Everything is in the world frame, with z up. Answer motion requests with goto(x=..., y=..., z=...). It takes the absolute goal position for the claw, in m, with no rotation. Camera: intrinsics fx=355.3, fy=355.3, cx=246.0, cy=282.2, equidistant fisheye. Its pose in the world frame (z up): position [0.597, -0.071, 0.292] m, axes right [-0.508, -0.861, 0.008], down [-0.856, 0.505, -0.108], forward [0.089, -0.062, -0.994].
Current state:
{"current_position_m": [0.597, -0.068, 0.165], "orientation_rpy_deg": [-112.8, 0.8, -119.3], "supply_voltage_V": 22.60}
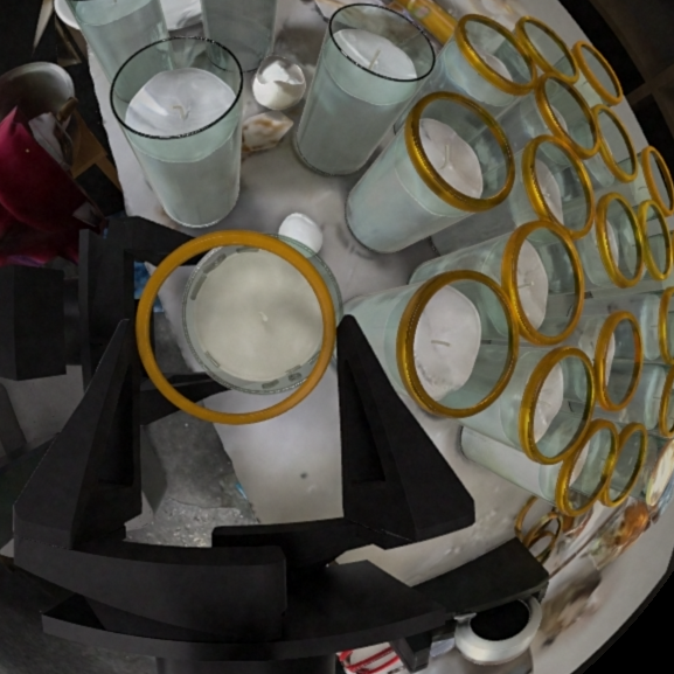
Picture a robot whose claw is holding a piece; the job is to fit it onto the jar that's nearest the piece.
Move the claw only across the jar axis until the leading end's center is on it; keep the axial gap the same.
goto(x=0.597, y=-0.081, z=0.165)
